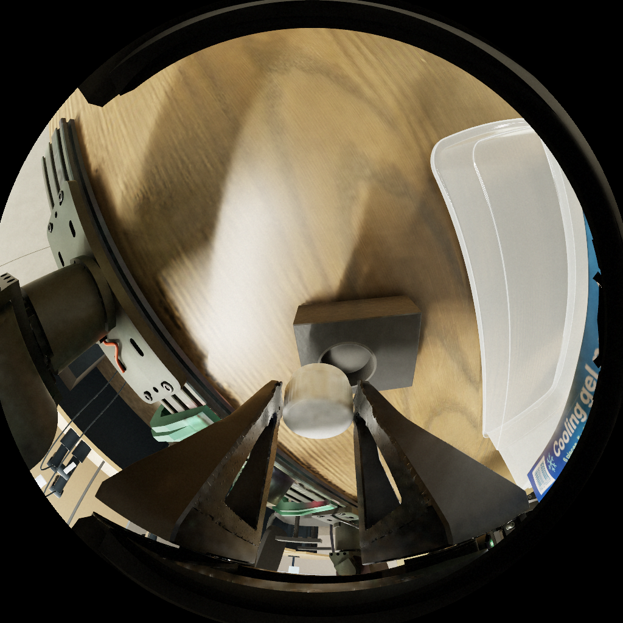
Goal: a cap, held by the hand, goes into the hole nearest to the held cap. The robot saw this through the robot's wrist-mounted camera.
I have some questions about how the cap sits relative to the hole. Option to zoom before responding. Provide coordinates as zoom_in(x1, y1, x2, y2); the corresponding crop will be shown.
zoom_in(220, 250, 420, 450)
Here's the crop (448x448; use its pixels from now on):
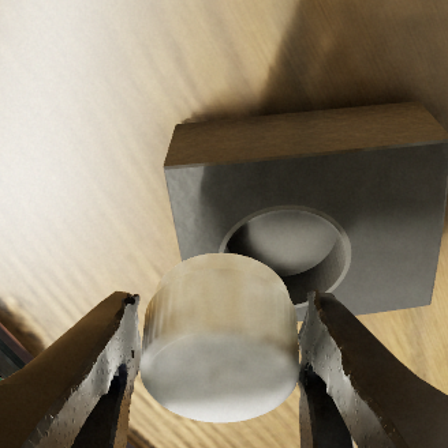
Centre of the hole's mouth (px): (285, 261)
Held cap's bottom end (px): (221, 305)
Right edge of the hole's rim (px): (346, 257)
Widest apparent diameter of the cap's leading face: 136 px
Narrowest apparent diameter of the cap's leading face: 98 px
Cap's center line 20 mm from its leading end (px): (219, 377)
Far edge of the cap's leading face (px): (225, 350)
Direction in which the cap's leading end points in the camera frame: [0.04, -0.39, 0.92]
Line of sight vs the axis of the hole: 39 deg
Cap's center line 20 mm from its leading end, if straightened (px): (217, 378)
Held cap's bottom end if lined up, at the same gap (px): (291, 321)
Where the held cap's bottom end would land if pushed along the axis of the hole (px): (224, 246)

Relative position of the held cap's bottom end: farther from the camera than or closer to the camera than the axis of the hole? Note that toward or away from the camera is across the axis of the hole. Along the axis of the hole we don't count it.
Closer

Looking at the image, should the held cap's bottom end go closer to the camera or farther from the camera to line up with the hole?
Farther

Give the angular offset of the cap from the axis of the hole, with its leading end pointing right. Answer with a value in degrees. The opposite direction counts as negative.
-1

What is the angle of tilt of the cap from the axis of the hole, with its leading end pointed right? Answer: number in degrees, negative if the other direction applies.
-1
